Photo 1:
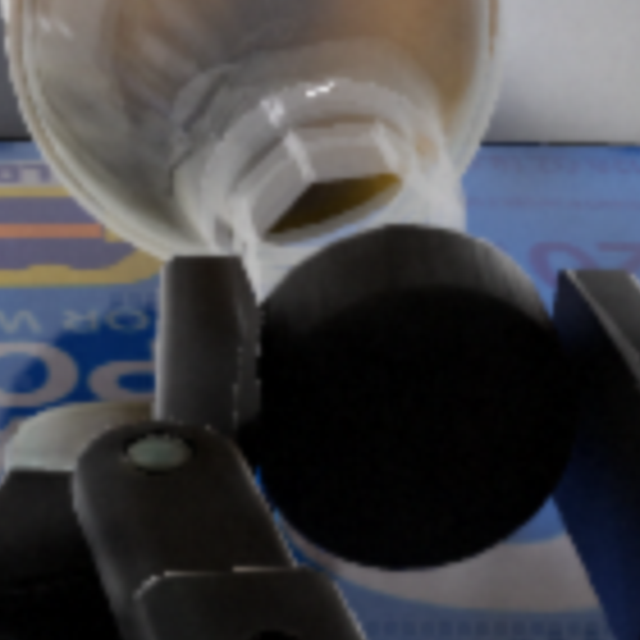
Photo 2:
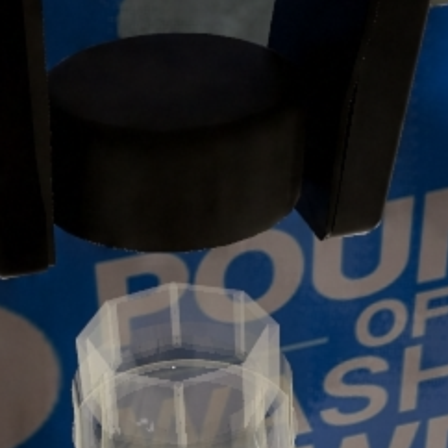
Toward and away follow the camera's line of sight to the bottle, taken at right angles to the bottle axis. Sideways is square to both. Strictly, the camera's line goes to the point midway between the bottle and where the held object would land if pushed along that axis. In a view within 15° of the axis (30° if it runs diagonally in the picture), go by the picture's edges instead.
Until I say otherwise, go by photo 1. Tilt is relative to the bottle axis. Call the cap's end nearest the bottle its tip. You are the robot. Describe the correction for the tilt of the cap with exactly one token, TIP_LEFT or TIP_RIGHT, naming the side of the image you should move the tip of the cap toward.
TIP_LEFT
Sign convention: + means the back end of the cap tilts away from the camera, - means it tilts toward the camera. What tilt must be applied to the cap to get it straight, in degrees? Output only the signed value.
+5
